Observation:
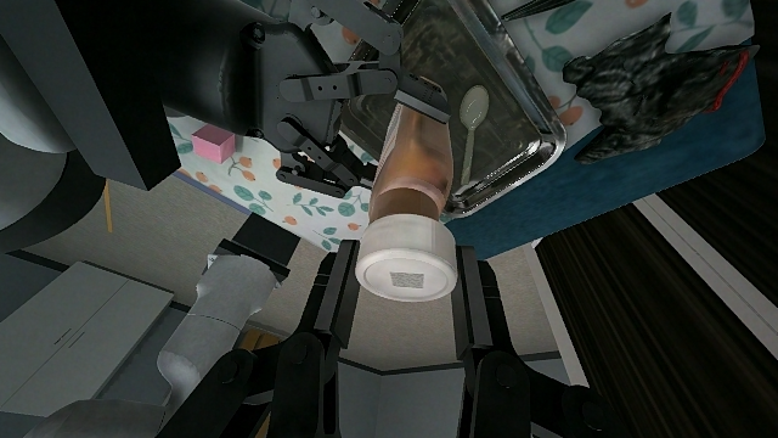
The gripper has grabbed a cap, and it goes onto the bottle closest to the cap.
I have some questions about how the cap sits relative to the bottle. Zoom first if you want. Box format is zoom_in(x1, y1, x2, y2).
zoom_in(320, 130, 500, 310)
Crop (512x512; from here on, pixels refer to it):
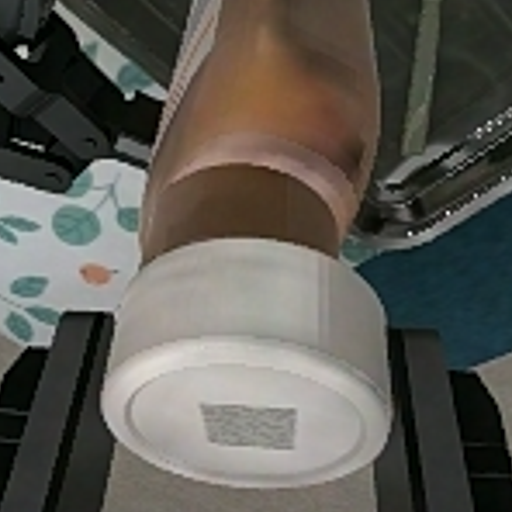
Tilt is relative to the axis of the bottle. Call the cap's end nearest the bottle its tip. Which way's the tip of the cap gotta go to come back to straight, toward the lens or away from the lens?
Away
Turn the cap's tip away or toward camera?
away
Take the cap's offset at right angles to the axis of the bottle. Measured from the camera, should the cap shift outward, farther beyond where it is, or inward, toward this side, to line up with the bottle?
Outward
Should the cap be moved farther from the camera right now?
Yes
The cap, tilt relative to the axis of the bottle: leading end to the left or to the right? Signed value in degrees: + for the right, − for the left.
-1
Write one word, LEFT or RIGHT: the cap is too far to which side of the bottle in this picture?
RIGHT
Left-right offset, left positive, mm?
-2.6 mm
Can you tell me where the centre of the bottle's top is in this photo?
[236, 309]
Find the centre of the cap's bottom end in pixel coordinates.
[250, 326]
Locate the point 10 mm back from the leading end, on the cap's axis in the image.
[246, 381]
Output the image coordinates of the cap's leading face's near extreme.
[259, 236]
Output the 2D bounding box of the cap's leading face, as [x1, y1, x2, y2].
[120, 235, 385, 394]
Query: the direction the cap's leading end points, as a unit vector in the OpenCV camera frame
[0.11, -0.74, 0.67]
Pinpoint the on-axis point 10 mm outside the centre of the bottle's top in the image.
[231, 356]
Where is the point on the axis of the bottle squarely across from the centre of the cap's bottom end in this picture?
[231, 353]
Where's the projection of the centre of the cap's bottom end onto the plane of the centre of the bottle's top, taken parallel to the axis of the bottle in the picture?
[253, 282]
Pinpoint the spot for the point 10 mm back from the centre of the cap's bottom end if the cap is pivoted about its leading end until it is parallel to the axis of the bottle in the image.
[246, 380]
